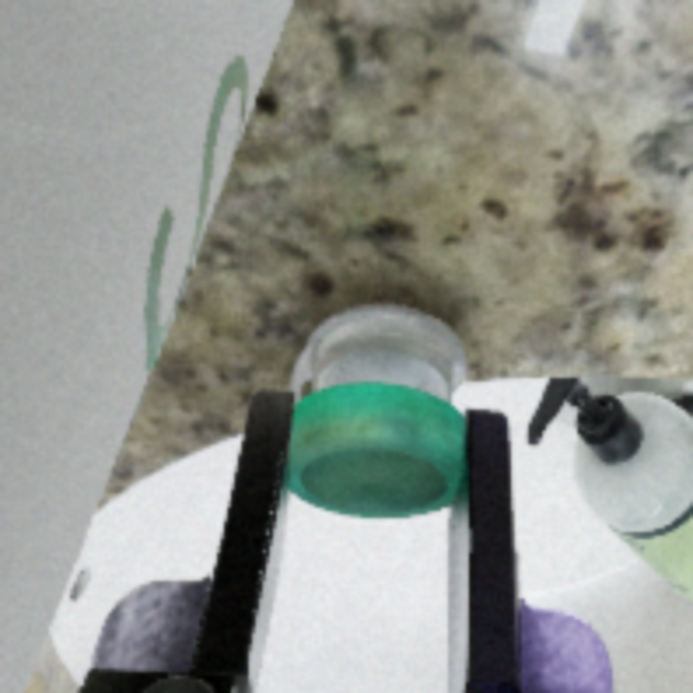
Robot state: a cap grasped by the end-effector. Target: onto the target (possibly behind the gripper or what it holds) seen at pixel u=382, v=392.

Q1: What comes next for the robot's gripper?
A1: Swing the cap's back end 6.6° to the near side, pivoting on its leading end. Shift the cap 7.3 mm to the far side. Then push it straight on.
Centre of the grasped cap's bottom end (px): (378, 428)
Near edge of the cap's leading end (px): (382, 381)
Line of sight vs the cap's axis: 63.4°
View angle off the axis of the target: 54.4°

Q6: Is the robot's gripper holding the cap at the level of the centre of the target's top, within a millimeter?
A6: No
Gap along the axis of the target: 12.4 mm
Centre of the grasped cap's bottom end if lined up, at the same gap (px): (376, 453)
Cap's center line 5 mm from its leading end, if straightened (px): (375, 456)
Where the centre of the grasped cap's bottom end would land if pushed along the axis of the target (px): (383, 368)
